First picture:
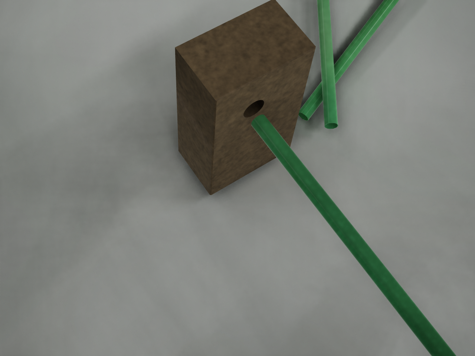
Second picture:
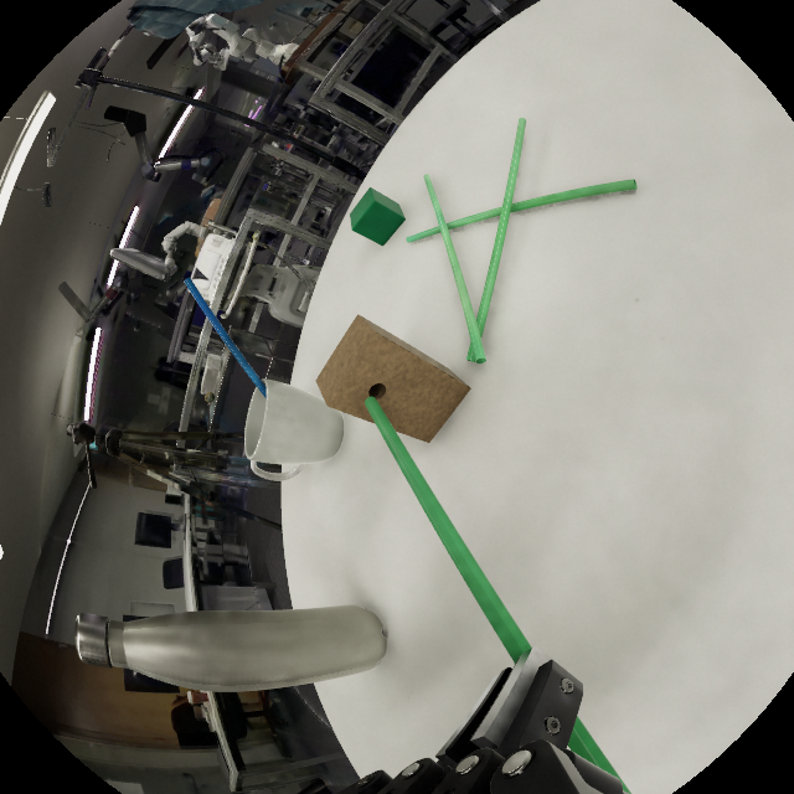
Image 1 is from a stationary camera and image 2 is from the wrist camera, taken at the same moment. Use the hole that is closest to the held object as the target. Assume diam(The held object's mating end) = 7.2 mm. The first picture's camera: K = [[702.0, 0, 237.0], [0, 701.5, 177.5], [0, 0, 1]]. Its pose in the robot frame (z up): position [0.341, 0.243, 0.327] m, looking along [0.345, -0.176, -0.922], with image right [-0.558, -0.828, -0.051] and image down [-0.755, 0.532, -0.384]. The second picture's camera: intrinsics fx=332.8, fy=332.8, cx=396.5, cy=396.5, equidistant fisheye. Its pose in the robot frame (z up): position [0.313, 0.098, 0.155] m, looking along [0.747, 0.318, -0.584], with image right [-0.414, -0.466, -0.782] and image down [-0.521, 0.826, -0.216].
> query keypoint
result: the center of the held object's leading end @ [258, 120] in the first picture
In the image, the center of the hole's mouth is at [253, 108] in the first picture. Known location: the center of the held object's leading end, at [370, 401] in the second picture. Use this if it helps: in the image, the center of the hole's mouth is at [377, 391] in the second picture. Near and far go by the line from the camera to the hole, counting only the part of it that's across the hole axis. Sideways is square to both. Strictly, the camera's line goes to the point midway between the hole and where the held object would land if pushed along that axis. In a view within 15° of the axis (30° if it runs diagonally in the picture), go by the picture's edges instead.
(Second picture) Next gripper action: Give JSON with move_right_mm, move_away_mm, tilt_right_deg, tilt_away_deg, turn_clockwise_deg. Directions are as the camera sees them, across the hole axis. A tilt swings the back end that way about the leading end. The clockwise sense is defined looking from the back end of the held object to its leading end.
{"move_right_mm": 6.9, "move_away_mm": 3.8, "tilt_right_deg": 2, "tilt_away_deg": 2, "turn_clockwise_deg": 0}
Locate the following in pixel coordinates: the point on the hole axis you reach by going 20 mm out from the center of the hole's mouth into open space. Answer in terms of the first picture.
[279, 141]
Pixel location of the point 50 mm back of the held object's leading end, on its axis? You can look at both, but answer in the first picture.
[326, 206]
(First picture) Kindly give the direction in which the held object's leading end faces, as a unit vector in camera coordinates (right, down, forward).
[-0.55, -0.74, 0.40]
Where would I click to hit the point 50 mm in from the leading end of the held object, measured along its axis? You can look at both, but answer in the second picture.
[403, 458]
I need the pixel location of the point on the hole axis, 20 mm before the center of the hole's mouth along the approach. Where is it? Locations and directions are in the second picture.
[390, 409]
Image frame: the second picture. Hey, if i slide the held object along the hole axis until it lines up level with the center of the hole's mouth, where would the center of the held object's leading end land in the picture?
[365, 393]
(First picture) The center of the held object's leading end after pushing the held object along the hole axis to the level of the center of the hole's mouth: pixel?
[246, 105]
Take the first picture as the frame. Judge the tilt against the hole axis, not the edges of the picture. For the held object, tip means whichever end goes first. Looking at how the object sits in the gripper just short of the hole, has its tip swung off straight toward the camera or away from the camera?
Its tip has swung 3° away from the camera.
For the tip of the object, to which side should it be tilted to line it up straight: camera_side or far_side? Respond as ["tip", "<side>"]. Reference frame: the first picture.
["tip", "camera_side"]
